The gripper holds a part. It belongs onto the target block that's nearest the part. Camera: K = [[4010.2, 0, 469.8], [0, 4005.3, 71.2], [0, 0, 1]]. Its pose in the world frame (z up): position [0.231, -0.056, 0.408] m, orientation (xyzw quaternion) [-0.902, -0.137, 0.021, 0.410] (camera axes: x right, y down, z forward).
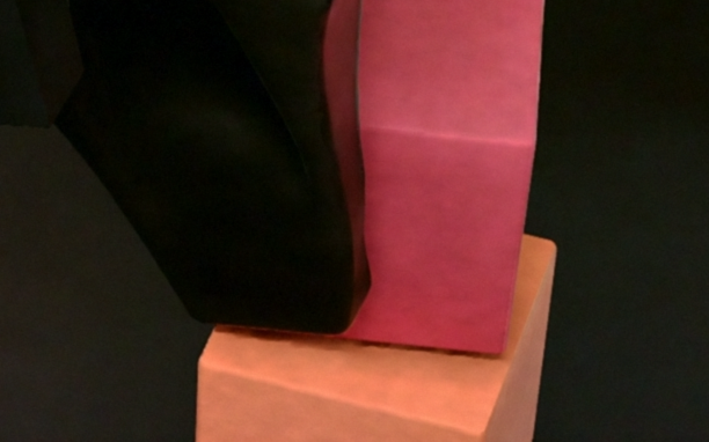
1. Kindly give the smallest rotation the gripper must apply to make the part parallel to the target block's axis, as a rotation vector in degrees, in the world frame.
[0, 0, 0]
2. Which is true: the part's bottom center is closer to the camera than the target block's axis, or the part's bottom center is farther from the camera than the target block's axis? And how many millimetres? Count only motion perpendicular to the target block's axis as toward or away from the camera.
8.2 mm farther
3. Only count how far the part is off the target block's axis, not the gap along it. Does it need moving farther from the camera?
No.
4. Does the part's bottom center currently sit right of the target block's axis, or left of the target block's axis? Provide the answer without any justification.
left
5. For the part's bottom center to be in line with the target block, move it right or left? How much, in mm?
1.5 mm right
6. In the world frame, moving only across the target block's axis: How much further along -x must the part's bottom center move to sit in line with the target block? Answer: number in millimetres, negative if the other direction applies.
-3.3
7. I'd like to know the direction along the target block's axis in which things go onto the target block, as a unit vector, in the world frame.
[0.00, 0.00, -1.00]
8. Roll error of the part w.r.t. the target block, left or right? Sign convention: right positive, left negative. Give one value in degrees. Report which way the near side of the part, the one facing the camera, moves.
+11
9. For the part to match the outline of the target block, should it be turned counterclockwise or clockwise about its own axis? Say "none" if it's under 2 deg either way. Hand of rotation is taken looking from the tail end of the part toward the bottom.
clockwise
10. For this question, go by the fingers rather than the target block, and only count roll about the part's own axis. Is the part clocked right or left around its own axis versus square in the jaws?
right
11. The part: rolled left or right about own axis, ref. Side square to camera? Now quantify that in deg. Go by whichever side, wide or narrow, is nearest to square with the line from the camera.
3 deg left
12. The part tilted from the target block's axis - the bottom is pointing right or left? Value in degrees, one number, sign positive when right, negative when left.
+1
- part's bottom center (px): (374, 235)
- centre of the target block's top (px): (381, 299)
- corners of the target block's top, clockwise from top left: (283, 170), (560, 238), (486, 436), (194, 362)
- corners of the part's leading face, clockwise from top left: (250, 120), (528, 148), (506, 358), (212, 327)
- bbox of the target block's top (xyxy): [194, 170, 560, 436]
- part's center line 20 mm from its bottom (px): (382, 114)
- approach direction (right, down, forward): [-0.07, 0.74, 0.66]
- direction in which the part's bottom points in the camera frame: [-0.06, 0.74, 0.67]
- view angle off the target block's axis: 45 deg
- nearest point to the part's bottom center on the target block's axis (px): (382, 284)
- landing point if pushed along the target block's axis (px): (373, 250)
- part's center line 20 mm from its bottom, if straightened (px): (384, 113)
